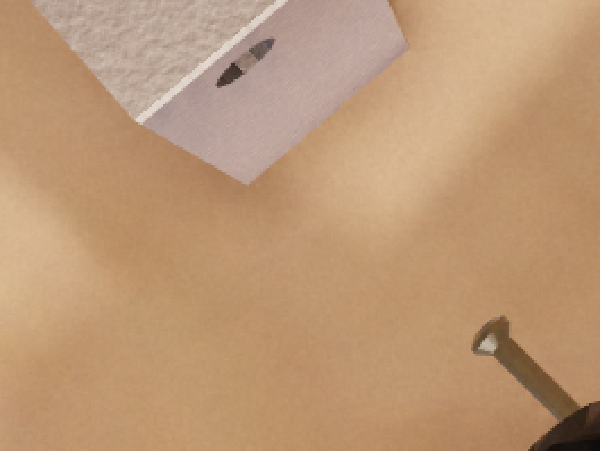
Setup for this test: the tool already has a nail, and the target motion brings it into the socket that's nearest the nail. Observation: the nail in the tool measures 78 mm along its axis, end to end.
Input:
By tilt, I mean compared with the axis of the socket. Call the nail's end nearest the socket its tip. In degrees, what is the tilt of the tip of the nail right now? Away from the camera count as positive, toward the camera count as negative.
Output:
+10°
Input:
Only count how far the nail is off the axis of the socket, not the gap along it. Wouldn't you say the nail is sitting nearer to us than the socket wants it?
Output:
No
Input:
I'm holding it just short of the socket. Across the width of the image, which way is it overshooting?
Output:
To the right.
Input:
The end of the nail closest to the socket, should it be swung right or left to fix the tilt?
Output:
It should be swung right.
